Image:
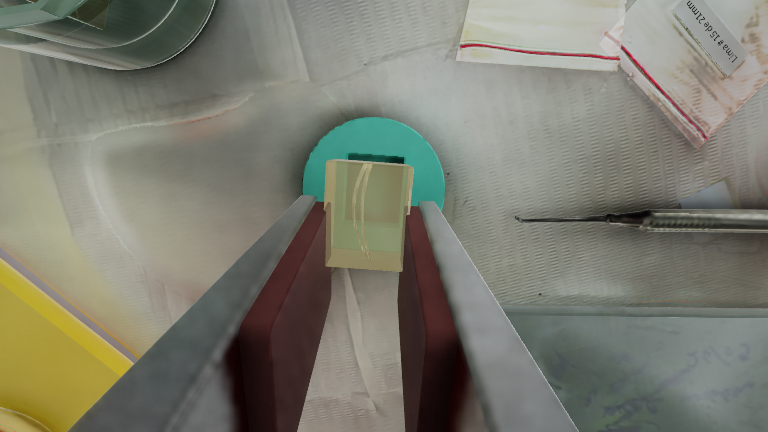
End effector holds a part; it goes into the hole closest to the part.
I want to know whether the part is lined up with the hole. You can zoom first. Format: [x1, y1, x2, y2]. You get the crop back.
[300, 130, 450, 280]
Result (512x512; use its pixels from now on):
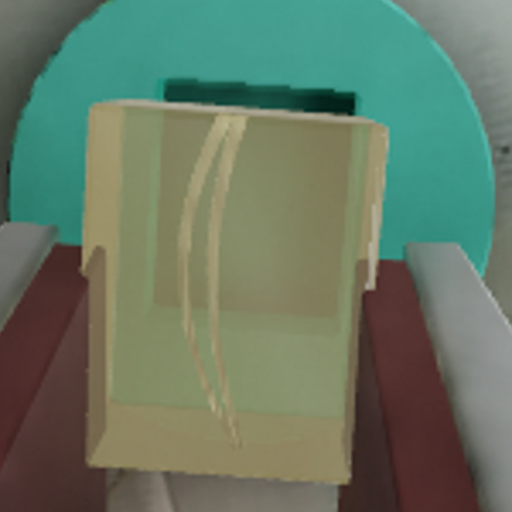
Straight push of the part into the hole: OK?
Yes. It's lined up and straight, so slide it straight in.
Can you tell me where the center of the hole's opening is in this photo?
(250, 209)
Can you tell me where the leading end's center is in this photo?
(236, 262)
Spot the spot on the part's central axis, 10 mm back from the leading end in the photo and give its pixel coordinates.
(229, 288)
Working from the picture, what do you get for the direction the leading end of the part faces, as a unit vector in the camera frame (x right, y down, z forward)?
[0.00, -0.17, 0.98]
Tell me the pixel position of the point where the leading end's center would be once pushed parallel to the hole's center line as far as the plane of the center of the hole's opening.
(250, 207)
